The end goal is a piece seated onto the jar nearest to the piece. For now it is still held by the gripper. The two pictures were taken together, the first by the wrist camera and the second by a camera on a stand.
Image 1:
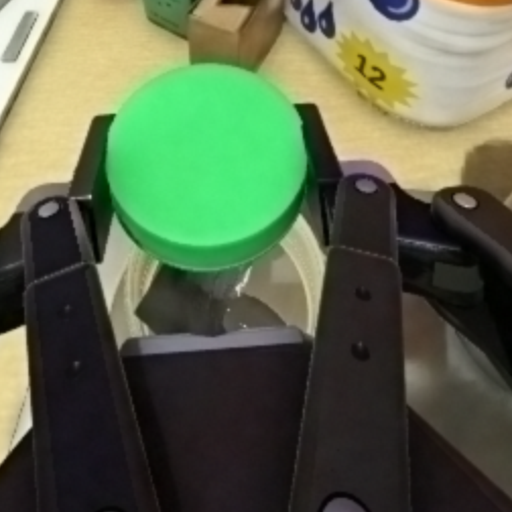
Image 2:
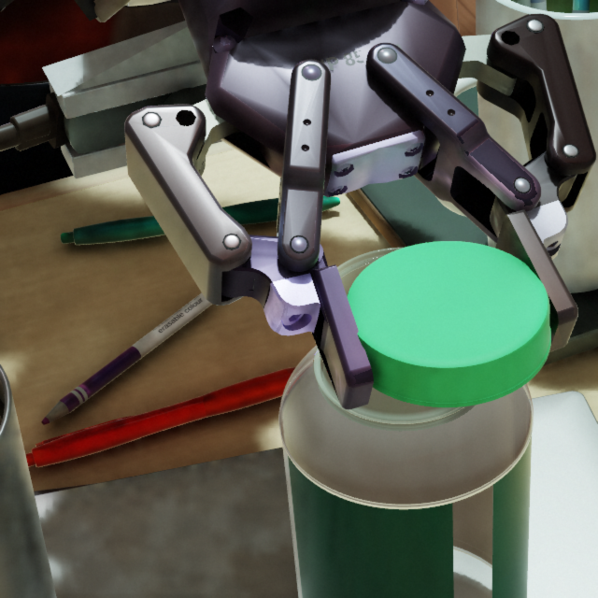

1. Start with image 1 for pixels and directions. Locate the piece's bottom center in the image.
(207, 163)
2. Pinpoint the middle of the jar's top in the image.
(226, 267)
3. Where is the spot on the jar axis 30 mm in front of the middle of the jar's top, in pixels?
(224, 216)
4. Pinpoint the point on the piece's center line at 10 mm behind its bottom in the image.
(206, 145)
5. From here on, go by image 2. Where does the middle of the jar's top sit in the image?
(401, 298)
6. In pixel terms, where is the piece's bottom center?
(447, 337)
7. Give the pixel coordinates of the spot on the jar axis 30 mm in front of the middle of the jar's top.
(398, 219)
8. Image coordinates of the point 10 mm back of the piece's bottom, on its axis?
(446, 310)
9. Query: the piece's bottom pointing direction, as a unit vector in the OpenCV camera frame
[0.07, 0.78, 0.63]
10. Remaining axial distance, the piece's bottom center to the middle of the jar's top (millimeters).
5.0 mm
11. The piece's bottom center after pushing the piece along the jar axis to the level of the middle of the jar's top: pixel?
(447, 350)
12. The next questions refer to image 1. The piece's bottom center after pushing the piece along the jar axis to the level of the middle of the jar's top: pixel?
(208, 171)
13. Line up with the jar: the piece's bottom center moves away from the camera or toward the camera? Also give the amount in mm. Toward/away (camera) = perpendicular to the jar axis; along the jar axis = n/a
Toward, 27.3 mm
